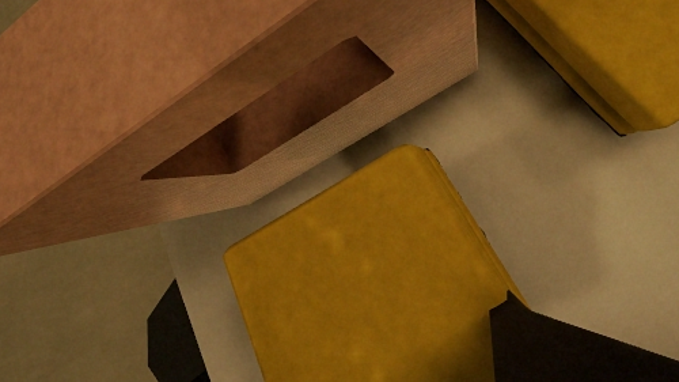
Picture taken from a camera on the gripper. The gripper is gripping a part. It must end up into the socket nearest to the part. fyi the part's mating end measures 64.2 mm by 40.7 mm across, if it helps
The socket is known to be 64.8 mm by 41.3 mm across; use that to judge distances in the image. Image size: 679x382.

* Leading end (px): (333, 194)
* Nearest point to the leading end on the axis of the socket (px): (313, 196)
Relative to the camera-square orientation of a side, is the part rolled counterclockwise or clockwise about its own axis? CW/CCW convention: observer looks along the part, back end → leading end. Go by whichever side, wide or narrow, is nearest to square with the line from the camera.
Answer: Counterclockwise
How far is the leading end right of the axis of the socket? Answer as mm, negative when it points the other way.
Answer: 5.3
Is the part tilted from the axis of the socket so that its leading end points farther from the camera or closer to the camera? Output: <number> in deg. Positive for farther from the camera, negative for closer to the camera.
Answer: 3
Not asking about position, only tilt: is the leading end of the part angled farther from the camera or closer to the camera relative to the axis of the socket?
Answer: Farther
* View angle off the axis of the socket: 72 degrees
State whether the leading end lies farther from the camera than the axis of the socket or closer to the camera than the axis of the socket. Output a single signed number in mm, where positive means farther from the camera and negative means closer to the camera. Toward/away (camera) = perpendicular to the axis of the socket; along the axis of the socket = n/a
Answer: 23.2
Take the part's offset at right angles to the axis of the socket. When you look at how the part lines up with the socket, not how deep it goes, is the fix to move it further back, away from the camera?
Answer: No
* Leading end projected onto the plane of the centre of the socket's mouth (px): (304, 133)
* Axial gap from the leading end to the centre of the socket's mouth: 22.1 mm
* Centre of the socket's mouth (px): (279, 121)
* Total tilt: 3 degrees
